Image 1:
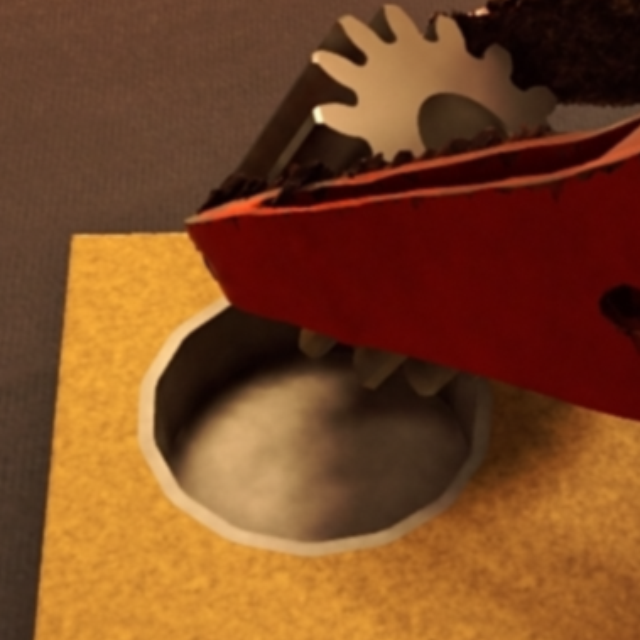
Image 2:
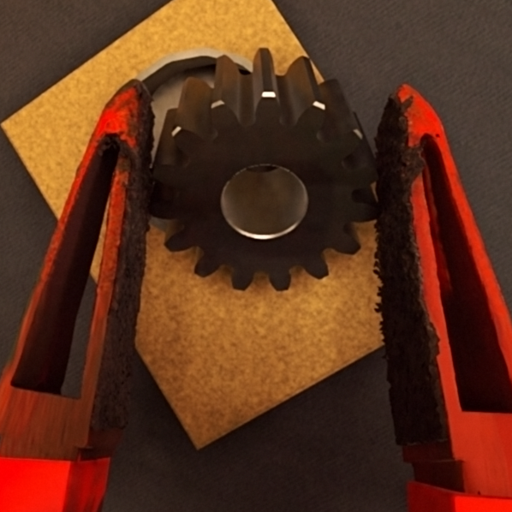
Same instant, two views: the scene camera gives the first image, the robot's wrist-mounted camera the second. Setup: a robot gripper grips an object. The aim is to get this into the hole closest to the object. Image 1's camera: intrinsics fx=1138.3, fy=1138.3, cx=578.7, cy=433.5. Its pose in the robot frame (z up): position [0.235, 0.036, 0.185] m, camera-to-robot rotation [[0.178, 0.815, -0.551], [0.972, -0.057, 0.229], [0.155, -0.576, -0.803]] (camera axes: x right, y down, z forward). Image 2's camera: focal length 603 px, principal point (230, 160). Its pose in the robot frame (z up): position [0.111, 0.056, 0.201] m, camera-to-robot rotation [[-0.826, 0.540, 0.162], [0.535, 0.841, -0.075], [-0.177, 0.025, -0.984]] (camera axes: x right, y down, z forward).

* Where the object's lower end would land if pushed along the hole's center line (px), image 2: (267, 141)
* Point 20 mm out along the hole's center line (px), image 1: (315, 306)
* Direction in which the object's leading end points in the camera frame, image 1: [-0.60, 0.43, 0.67]
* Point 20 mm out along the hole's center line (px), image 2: (178, 145)
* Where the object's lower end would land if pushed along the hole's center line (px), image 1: (373, 321)
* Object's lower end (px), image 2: (260, 141)
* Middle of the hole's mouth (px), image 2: (200, 145)
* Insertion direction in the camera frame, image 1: [-0.15, 0.58, 0.80]
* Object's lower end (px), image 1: (374, 258)
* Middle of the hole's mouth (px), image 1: (320, 403)
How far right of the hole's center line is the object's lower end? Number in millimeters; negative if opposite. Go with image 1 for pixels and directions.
8
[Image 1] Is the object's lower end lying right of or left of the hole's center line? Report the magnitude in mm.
8 mm right
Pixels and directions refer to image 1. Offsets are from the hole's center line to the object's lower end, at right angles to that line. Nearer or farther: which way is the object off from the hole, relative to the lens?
Farther
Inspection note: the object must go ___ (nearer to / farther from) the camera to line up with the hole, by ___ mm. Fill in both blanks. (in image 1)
Nearer to, 15 mm
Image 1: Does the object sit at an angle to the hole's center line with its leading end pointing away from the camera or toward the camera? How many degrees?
6.4° away
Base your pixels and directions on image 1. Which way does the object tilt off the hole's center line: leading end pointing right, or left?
Left
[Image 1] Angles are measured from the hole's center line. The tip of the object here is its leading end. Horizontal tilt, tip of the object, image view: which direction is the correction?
Right
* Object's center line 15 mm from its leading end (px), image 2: (262, 175)
